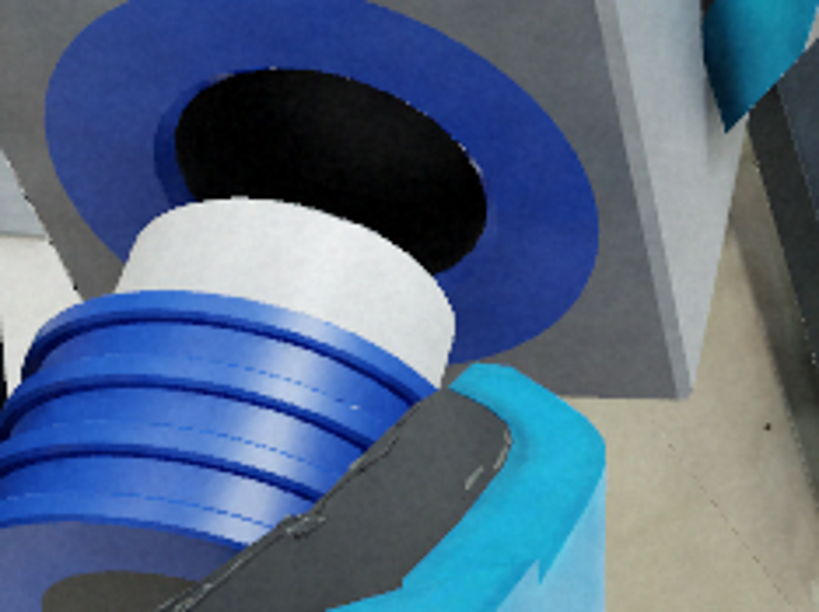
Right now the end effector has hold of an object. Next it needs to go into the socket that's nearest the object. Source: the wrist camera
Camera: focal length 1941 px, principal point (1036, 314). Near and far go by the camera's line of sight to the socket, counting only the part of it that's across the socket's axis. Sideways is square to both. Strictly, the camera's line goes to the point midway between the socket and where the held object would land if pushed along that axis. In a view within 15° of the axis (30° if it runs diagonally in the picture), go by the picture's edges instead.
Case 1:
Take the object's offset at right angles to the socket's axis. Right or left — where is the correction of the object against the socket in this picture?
Left
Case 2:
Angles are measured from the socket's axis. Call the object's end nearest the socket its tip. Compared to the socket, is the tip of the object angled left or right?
Left.
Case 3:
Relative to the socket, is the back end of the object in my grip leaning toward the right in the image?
Yes
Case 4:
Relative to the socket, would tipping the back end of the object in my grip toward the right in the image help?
No
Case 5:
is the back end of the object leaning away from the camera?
yes
